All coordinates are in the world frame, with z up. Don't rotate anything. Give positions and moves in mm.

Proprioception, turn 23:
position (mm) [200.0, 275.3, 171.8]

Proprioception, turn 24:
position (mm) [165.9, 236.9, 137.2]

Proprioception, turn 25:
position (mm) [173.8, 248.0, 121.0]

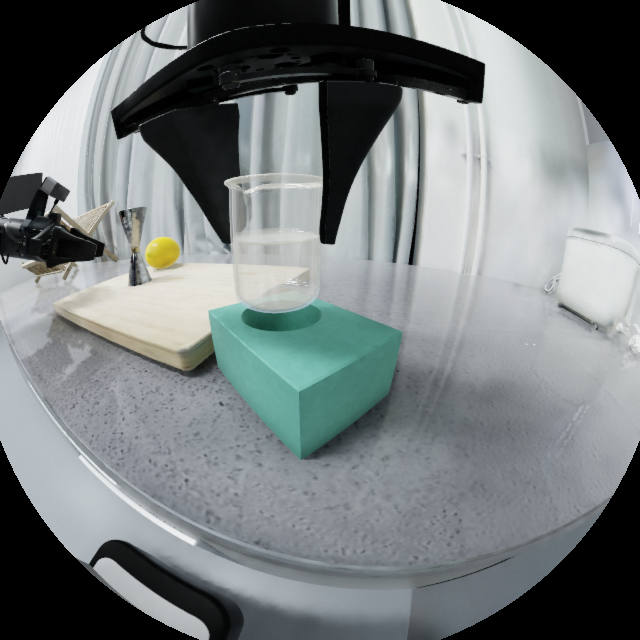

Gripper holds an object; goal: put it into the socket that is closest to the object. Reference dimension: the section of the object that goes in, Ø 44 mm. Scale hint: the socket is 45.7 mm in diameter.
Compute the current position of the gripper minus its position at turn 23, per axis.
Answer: [-26.2, -27.3, -50.8]
